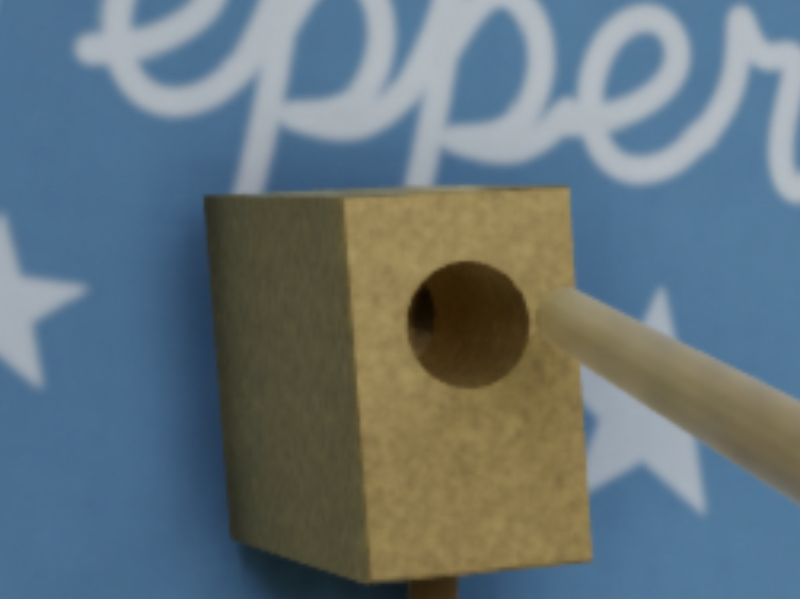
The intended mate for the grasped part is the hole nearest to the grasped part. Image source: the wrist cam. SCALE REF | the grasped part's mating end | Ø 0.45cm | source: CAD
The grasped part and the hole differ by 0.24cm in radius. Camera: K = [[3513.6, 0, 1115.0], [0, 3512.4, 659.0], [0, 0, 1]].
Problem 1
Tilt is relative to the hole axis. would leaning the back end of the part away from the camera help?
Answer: yes

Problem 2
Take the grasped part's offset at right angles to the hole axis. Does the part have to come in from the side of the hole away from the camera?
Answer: Yes

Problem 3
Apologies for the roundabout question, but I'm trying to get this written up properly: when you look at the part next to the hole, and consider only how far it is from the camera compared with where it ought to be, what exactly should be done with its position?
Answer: Move it closer to the camera

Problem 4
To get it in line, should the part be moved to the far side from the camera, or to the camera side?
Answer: To the camera side, 2 mm.

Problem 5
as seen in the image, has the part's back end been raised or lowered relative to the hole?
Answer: it's been lowered.

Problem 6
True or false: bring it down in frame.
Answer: True

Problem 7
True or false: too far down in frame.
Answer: False

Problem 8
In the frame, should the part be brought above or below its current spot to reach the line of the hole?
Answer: Below
